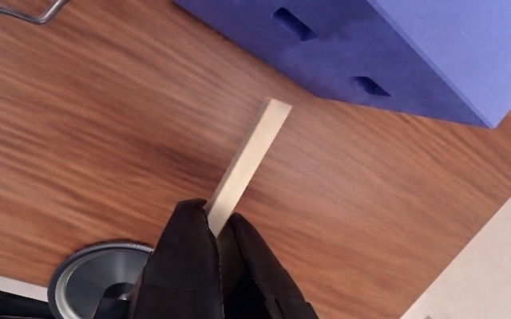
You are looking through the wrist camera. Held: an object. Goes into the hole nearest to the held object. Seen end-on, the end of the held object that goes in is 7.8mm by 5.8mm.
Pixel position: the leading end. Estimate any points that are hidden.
(280,99)
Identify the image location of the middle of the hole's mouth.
(293,26)
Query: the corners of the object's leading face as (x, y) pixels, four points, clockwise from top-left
(268,93), (274,94), (293,106), (286,104)
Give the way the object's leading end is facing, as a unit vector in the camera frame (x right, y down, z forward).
[0.47, -0.86, -0.17]
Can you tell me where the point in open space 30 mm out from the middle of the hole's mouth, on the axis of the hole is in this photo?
(243,122)
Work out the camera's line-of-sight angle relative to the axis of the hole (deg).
70°
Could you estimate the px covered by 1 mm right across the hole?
3.6
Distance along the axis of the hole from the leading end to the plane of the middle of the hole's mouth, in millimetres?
18.2 mm
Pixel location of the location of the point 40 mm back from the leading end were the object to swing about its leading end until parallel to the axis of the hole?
(224,201)
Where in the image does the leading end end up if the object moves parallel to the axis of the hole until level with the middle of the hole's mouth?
(311,44)
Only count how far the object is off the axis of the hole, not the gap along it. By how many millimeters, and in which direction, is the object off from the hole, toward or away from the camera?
4.8 mm away from the camera
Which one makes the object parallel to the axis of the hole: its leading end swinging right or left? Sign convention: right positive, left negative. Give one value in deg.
0
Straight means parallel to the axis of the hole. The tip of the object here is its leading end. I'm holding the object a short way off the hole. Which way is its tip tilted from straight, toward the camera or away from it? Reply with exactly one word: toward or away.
away
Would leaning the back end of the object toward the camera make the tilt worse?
Yes
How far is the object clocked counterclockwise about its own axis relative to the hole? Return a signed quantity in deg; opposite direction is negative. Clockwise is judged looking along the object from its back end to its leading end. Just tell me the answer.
-1
